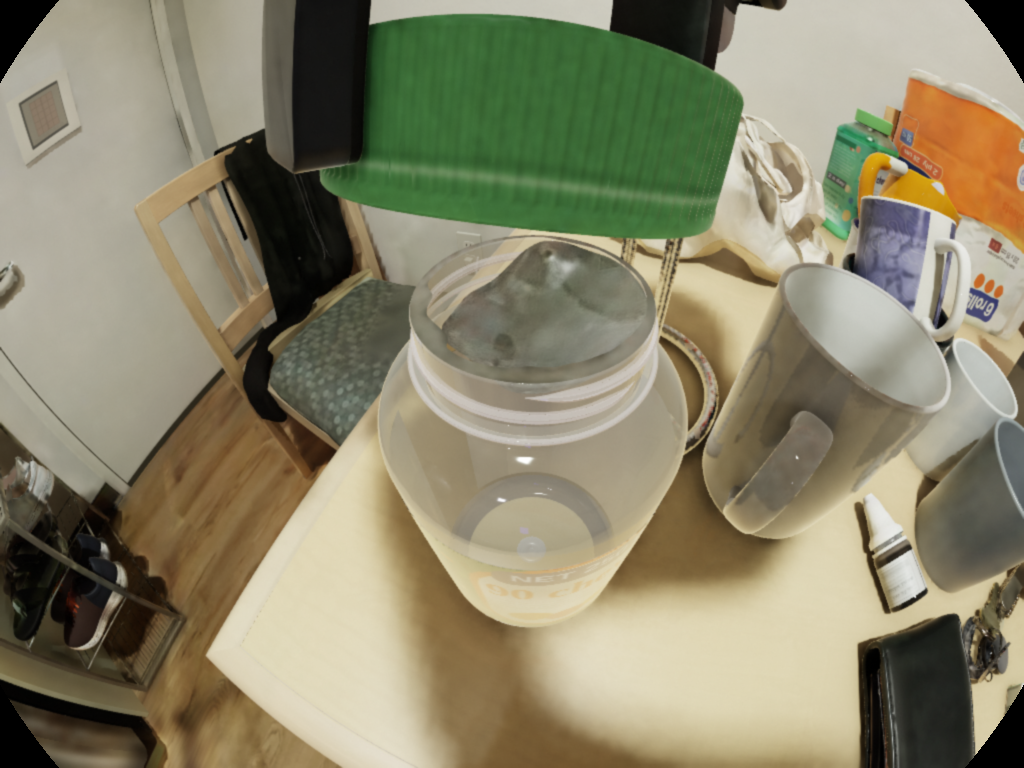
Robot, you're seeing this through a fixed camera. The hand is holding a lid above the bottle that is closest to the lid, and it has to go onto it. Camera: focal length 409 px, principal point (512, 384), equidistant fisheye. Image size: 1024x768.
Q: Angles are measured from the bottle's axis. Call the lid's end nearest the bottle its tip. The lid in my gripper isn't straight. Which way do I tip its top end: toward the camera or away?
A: Toward the camera.

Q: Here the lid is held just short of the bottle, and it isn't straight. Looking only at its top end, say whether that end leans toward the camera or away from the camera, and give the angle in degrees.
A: Away from the camera, 9°

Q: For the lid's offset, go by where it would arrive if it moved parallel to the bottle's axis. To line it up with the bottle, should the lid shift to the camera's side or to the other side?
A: the other side

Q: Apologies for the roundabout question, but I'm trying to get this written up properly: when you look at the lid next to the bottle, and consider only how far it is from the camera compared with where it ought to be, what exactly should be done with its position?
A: Move it farther from the camera

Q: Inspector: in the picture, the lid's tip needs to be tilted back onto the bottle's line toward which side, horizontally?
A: Right

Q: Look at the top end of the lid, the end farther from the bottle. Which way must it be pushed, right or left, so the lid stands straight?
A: Left

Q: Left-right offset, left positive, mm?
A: 1.8 mm
